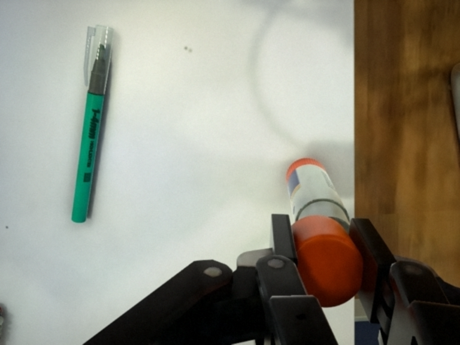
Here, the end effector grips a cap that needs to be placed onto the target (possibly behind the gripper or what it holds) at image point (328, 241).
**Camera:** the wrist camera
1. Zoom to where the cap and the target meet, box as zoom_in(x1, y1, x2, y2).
zoom_in(250, 150, 430, 330)
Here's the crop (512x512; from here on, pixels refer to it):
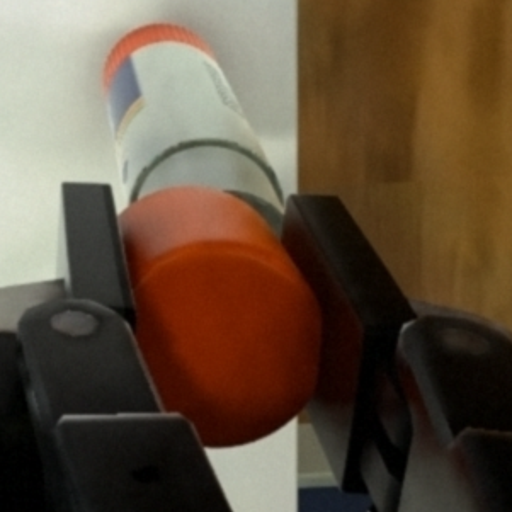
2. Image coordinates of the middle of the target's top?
(222, 259)
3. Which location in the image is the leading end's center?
(187, 278)
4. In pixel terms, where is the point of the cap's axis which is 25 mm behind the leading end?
(216, 348)
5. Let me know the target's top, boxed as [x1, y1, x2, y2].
[146, 189, 299, 326]
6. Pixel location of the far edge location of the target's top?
(242, 324)
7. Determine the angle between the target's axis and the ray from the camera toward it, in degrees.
27°
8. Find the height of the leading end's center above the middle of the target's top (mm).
18 mm
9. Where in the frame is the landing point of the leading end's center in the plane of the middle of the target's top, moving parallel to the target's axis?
(172, 224)
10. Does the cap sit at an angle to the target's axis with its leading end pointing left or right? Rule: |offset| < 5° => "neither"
neither
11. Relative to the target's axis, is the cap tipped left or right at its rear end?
Right
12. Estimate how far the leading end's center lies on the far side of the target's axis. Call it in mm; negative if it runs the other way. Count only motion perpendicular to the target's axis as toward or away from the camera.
-8
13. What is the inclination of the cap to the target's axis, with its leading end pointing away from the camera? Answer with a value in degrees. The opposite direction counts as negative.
6
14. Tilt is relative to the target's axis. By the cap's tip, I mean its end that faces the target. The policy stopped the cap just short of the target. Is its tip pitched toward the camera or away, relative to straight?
Its tip is pitched away from the camera.
